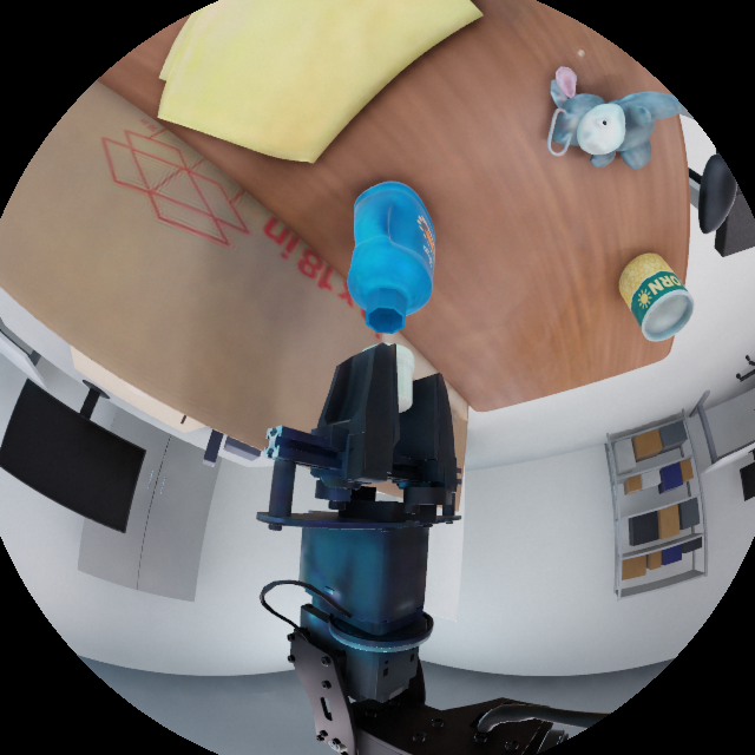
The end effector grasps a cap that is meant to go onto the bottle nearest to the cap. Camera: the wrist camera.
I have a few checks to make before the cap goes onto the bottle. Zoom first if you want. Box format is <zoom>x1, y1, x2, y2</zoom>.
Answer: <zoom>330, 290, 450, 410</zoom>
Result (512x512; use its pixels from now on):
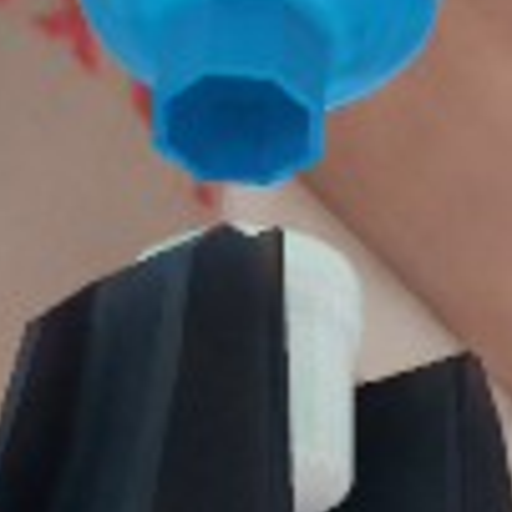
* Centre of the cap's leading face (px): x=238, y=291
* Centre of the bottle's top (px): x=237, y=127
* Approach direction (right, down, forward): [0.10, -0.84, 0.53]
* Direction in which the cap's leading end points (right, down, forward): [-0.02, -0.87, 0.49]
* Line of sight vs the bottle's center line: 46.4°
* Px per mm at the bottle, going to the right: 8.9
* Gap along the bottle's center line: 19.0 mm
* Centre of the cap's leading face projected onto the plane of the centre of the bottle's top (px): x=252, y=160

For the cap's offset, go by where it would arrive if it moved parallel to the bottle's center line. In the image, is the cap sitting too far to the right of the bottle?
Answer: Yes

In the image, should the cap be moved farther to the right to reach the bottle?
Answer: No

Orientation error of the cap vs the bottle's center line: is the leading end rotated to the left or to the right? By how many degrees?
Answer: 7.4° left

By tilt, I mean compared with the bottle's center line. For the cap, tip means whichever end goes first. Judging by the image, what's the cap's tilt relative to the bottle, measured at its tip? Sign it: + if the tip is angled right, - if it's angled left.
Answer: -7.4°

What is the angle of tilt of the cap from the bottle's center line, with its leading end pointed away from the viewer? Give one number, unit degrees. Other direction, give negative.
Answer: -2.6

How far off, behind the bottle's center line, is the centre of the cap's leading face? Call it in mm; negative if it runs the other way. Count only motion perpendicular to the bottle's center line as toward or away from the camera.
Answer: 5.3
